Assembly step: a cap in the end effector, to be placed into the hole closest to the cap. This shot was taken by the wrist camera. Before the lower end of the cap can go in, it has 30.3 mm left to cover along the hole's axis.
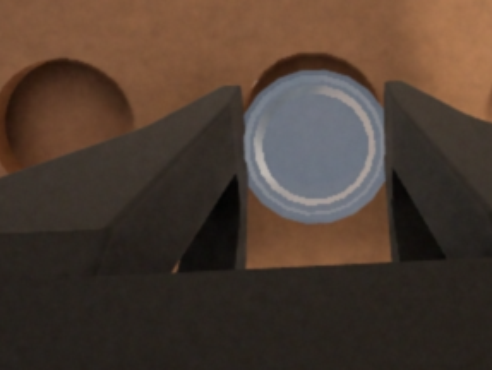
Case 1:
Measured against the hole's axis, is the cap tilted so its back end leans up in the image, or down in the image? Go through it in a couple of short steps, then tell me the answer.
Leading end at [316, 146]
10 mm back along its center line: [315, 145]
If it were straight, that would be at [313, 155]
The difference has a component of 10.0 px up in the image
At about 7.09 px/mm, that's 10.0 / 7.09 = 1.4 mm
Its back end leans asin(1.4 / 10) = 8° that way, so its leading end points down in the image
Answer: up
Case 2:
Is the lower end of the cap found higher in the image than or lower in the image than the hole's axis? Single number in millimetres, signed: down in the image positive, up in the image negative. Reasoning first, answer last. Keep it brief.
Leading end at [316, 146], hole at [312, 122]
Gap along the axis ≈ 30.3 mm
Pushed straight in, it lands at [321, 125]
Its miss has a component of 3.9 px down in the image
Scale that way ≈ 5.55 px/mm
Offset = 3.9 / 5.55 = 0.7 mm
Answer: 0.7
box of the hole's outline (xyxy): [242, 52, 382, 190]
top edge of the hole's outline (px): [311, 51]
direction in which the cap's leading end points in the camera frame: [-0.10, 0.03, 0.99]
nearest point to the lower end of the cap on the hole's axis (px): [305, 142]
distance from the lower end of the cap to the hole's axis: 1.7 mm
